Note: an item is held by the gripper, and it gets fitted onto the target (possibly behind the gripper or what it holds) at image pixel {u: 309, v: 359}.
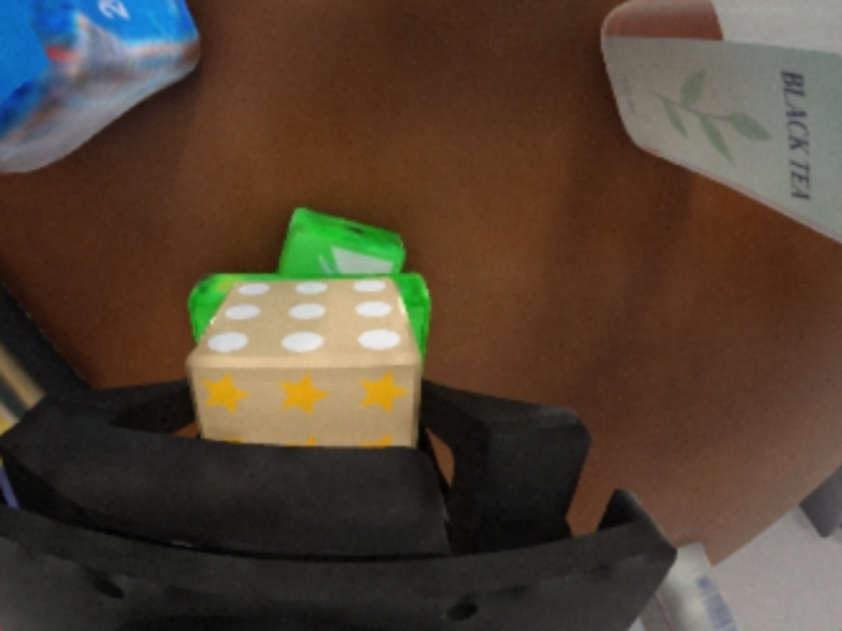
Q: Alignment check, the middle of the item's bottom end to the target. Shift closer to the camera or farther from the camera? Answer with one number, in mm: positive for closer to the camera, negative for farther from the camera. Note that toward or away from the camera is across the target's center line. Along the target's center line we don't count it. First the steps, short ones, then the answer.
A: Leading end at (316, 351), target at (309, 359)
Gap along the axis ≈ 5.3 mm
Pushed straight on, it lands at (317, 342)
Its miss has a component of 17.9 px closer to the camera
Scale that way ≈ 2.21 px/mm
Offset = 17.9 / 2.21 = 8.1 mm
=> -8.1

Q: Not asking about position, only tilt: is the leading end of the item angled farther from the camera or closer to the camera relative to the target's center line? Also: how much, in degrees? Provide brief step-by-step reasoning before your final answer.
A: If it were straight, the item would be seen about 37° from end-on
It's seen about 29° from end-on
Its tail end leans 37 - 29 = 8° closer to the camera, so its leading end points farther from the camera
=> Farther, 8°

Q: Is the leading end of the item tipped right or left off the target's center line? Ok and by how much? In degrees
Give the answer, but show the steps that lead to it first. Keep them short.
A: Leading end at (316, 351)
30 mm back along its center line: (312, 400)
If it were straight, that would be at (313, 411)
The difference has a component of 1.8 px left
At about 3.49 px/mm, that's 1.8 / 3.49 = 0.5 mm
Its tail end leans asin(0.5 / 30) = 1° that way, so its leading end points right
=> Right, 1°

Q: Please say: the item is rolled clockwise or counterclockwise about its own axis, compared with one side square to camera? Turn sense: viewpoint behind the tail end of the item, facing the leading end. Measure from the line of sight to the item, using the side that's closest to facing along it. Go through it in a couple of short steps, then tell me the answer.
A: Across its leading end, its midline runs from (241, 351) to (393, 348)
Square to the camera, that would run from (241, 342) to (393, 357)
So it's rolled about 8° counterclockwise
=> Counterclockwise

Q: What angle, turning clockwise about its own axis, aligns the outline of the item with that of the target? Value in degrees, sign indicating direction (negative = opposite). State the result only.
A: 2

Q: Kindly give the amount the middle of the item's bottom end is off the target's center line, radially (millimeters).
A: 8.4 mm
